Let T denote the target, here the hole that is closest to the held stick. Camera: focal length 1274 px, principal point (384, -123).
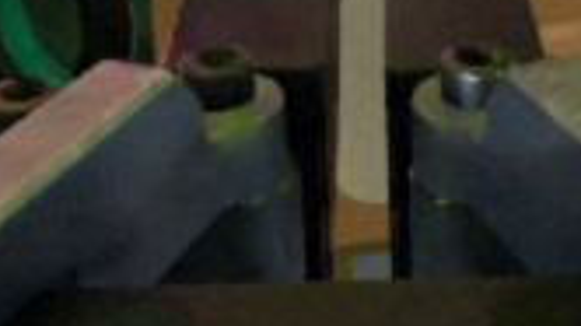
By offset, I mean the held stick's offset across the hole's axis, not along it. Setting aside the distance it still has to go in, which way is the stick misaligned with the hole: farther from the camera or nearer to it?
Farther
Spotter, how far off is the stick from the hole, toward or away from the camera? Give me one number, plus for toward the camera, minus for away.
-5 mm
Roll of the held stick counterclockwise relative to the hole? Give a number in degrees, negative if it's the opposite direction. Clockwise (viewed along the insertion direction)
-19
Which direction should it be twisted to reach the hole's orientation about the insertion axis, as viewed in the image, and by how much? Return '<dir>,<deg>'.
counterclockwise,19
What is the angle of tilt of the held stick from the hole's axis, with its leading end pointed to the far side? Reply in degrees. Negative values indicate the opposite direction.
-3
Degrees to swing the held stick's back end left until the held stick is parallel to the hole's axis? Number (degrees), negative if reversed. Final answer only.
-1
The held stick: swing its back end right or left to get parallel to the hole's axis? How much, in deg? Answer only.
1° right
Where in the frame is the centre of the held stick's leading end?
(371, 199)
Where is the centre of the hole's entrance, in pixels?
(398, 263)
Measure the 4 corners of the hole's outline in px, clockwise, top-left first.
(356, 258), (436, 247), (441, 269), (360, 279)
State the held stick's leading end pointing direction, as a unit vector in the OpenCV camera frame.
[0.02, 0.85, 0.52]
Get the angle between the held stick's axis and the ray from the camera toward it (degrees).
44
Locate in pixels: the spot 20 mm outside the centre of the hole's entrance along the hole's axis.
(400, 165)
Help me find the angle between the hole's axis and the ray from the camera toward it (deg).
39
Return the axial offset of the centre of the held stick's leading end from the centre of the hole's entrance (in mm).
8
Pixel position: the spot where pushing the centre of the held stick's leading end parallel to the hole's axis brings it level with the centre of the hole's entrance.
(371, 235)
